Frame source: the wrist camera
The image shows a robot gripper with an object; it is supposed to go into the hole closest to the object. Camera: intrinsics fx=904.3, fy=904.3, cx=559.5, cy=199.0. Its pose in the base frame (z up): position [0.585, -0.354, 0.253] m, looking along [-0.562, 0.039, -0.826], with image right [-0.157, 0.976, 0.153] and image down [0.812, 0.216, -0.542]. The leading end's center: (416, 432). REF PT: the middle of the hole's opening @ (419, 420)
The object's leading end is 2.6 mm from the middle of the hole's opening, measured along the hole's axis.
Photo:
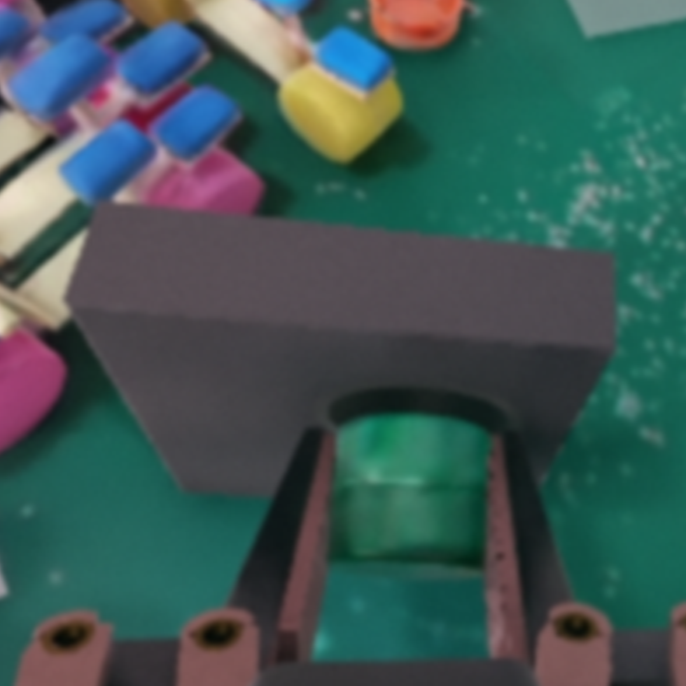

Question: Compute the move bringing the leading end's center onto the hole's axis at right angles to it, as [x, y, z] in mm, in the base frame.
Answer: [-0.1, 0.4, 0.0]
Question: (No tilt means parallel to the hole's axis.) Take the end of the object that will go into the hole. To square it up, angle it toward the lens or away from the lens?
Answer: Away from the lens
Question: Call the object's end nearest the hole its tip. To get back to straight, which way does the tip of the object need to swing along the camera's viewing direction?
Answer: Away from the camera
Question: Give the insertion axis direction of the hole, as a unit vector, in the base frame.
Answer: [-0.99, -0.14, 0.00]
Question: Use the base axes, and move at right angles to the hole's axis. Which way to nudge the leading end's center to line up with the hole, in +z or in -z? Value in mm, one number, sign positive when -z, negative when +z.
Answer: 0
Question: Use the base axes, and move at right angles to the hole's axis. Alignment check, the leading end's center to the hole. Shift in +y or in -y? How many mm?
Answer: 0 mm
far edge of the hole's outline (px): (416, 448)
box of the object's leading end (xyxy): [338, 411, 493, 450]
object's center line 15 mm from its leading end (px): (408, 508)
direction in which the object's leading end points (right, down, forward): [0.02, -0.87, 0.49]
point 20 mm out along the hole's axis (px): (409, 520)
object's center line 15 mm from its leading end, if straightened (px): (408, 507)
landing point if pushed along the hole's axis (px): (417, 420)
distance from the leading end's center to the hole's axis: 0 mm
